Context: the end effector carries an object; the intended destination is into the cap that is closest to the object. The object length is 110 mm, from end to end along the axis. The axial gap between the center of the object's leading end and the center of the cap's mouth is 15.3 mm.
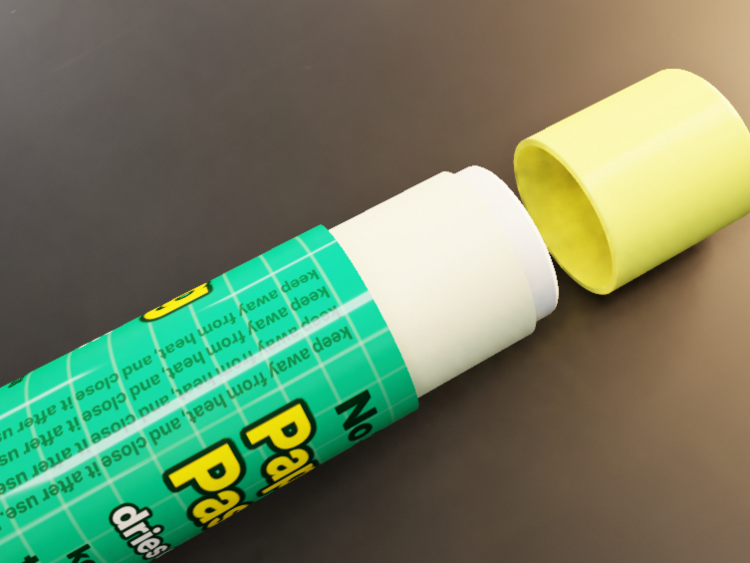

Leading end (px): (510, 238)
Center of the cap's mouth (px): (561, 217)
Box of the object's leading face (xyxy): [466, 164, 561, 312]
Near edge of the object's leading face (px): (537, 224)
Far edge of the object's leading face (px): (489, 250)
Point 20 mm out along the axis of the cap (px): (462, 270)
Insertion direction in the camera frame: [0.88, -0.45, 0.16]
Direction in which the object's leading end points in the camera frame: [0.87, -0.45, 0.18]
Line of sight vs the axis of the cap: 69°
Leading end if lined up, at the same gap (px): (486, 258)
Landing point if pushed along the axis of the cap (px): (596, 192)
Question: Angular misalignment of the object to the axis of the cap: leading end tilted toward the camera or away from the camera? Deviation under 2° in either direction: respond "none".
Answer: none
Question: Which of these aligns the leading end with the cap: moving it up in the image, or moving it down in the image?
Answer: Down
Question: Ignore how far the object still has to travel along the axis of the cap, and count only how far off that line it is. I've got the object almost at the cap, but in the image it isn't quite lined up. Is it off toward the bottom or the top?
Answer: top
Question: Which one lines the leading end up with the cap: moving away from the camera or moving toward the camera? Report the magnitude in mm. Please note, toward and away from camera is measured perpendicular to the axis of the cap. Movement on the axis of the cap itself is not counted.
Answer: Away, 17.4 mm
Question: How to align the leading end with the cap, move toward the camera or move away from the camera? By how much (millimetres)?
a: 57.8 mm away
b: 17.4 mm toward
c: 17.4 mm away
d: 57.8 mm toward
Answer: c
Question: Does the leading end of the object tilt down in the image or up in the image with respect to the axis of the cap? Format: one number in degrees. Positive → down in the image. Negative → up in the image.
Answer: 0
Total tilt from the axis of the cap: 1°
